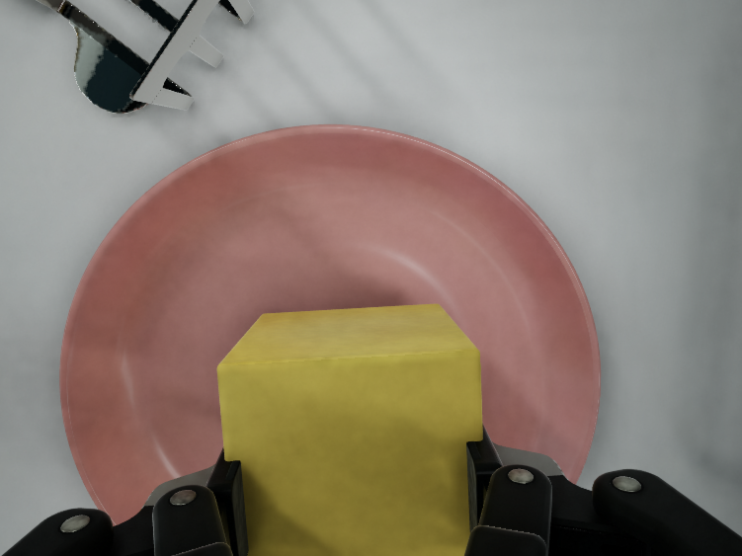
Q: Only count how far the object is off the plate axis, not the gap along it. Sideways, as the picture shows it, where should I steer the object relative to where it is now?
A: Further left

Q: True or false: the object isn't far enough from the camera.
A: True

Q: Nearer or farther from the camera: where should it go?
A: farther

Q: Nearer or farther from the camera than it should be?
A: nearer

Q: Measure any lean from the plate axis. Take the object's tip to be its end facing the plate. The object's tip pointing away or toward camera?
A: away

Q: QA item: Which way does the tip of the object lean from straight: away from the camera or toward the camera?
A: The tip leans 5° away from the camera.

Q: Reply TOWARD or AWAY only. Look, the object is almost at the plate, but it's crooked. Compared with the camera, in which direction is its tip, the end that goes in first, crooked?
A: AWAY
